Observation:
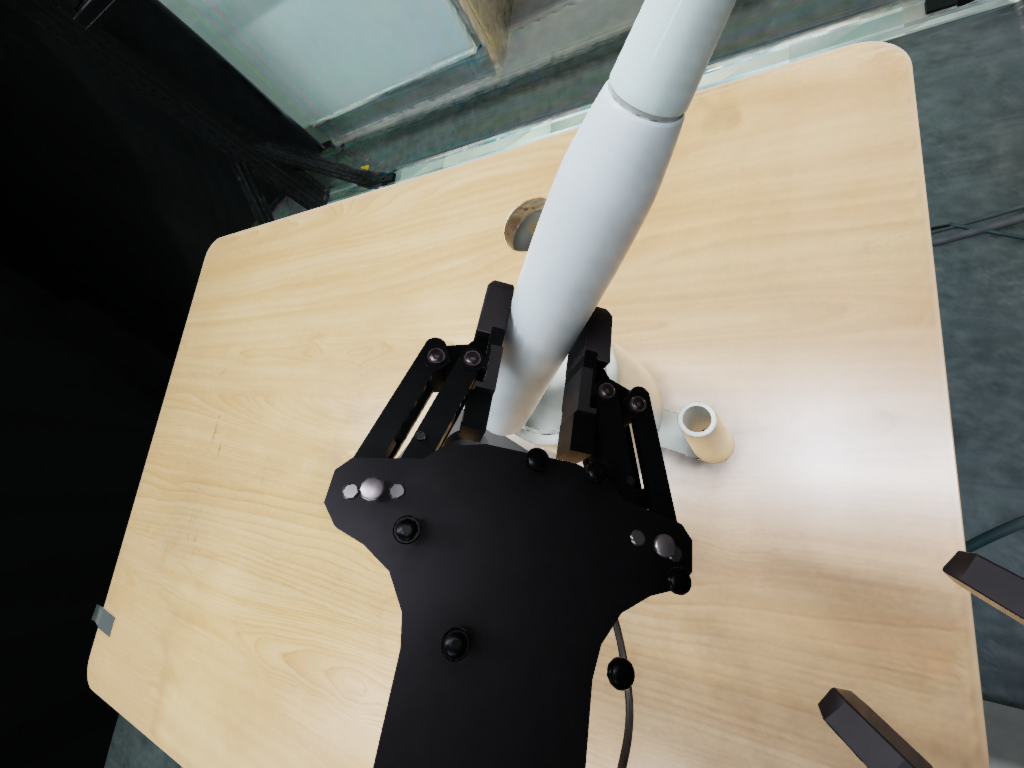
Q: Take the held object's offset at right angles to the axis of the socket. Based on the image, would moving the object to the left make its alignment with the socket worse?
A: No
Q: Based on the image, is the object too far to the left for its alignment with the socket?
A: No
